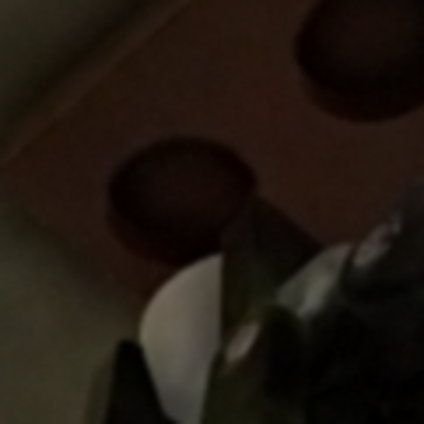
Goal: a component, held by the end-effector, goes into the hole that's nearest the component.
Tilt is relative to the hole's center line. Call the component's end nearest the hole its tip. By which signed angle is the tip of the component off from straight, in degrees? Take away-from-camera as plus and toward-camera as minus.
-6°
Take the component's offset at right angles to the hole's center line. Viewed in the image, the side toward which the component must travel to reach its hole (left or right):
Left
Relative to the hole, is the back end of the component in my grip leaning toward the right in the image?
Yes
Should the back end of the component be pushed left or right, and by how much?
Left, 14°
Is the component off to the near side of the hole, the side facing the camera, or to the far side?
near
